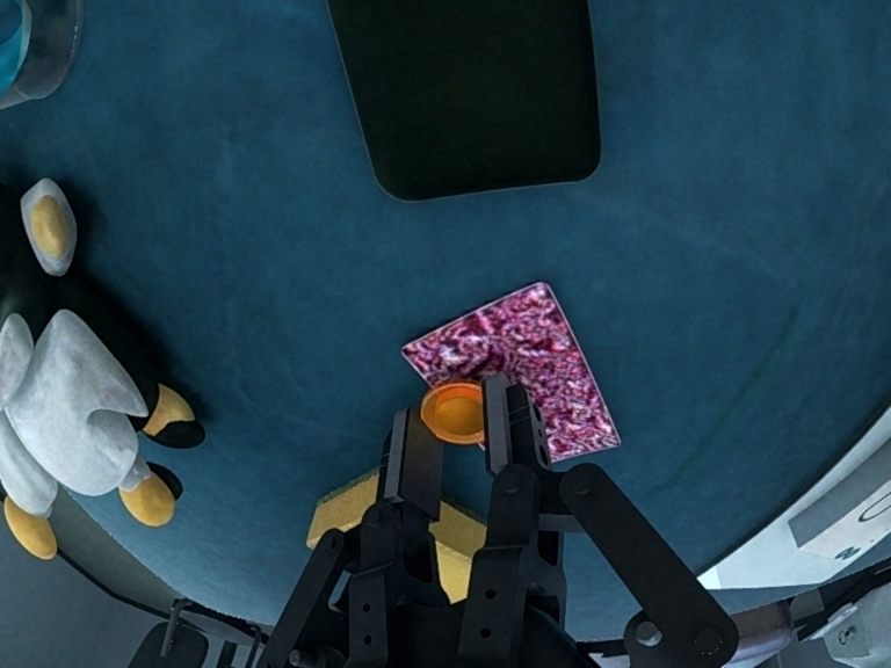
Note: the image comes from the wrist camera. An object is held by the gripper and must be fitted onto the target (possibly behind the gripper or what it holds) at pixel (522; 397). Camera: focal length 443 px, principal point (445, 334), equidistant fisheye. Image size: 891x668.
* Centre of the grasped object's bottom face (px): (463, 407)
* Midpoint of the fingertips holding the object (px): (460, 421)
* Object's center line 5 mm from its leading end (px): (462, 417)
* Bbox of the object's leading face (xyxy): [422, 376, 504, 434]
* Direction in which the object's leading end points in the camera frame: [0.08, -0.58, 0.81]
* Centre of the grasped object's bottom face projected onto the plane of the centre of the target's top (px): (465, 384)
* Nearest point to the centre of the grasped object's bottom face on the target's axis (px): (524, 420)
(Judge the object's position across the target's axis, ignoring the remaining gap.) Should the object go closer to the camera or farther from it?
Farther
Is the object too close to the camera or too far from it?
Too close
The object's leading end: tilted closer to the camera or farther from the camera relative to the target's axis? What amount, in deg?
0°
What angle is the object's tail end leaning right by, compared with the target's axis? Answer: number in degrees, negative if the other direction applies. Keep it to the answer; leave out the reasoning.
+1
